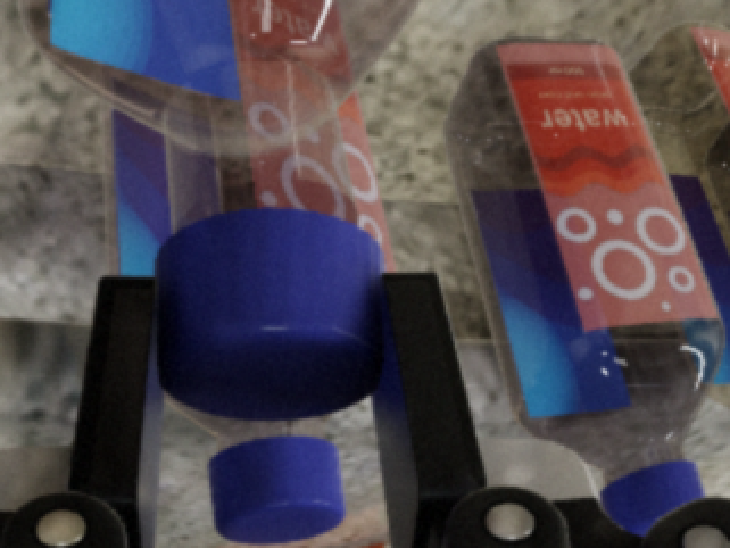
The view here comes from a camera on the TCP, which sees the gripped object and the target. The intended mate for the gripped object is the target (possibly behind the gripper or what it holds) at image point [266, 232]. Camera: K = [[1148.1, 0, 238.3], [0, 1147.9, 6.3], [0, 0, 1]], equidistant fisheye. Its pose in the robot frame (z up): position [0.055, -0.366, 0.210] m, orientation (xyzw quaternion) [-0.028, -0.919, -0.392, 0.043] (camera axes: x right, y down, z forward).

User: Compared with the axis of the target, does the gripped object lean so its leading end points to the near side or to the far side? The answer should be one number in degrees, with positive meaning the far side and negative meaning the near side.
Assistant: -1

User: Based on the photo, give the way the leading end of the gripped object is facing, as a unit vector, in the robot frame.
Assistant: [-0.10, -0.02, -0.99]

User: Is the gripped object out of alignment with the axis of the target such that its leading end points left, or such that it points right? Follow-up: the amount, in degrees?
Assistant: right, 6°

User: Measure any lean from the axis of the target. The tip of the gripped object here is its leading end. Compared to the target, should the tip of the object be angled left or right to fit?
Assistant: Left.

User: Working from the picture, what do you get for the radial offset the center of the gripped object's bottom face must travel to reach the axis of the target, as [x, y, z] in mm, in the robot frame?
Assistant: [-0.2, -0.1, 0.0]

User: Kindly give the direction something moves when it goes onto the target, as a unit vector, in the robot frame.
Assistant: [0.00, 0.00, -1.00]

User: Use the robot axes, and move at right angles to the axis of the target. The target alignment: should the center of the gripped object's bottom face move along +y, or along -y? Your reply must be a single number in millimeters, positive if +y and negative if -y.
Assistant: 0
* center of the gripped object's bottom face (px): (269, 268)
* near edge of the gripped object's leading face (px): (261, 207)
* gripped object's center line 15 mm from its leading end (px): (271, 370)
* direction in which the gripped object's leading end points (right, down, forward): [0.00, -0.74, 0.67]
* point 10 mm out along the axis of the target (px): (275, 295)
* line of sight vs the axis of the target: 58°
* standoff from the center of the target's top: 6 mm
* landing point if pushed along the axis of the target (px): (265, 233)
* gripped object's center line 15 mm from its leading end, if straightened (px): (283, 368)
